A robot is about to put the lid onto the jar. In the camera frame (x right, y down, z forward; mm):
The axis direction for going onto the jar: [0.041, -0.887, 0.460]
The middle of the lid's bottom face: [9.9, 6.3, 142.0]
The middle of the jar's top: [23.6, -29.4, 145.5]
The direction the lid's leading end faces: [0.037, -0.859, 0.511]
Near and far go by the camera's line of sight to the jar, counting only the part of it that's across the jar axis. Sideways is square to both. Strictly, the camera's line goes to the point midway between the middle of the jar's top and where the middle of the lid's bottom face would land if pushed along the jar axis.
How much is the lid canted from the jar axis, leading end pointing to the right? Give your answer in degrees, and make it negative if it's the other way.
-1

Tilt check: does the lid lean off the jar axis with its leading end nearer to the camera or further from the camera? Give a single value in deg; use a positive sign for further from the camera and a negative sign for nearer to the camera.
+3

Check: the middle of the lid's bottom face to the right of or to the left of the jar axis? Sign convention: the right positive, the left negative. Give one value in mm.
-13.8

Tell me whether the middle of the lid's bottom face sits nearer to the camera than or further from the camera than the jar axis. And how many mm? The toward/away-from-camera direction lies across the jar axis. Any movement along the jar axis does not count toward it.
further, 11.8 mm
